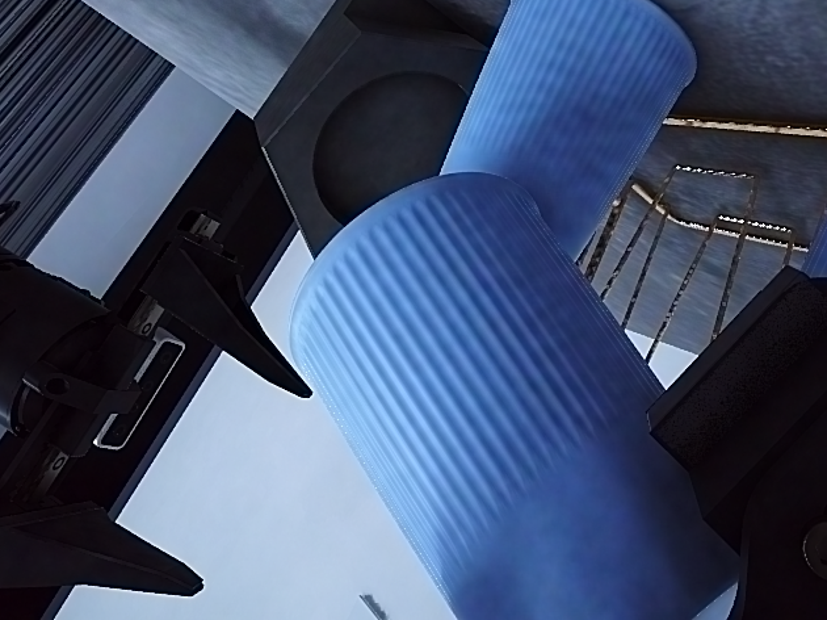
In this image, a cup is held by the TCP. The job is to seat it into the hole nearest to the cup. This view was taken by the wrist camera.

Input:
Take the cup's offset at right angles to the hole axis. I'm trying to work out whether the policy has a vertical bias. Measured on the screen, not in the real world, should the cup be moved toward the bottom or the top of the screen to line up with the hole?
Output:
Bottom

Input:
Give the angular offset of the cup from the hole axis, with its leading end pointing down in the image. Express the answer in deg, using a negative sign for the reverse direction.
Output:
-11

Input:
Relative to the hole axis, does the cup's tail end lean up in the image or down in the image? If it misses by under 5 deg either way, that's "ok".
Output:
Down

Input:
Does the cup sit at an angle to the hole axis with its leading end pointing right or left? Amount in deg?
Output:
Left, 8 deg

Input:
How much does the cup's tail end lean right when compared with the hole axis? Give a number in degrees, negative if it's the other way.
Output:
8

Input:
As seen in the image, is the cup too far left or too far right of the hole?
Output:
Too far left

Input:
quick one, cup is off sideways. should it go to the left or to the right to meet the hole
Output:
to the right

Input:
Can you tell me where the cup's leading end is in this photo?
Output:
(425,286)

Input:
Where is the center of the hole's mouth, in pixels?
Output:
(406,158)

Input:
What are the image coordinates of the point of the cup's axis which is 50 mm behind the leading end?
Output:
(514,419)

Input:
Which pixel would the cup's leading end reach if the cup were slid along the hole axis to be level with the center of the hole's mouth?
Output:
(347,147)
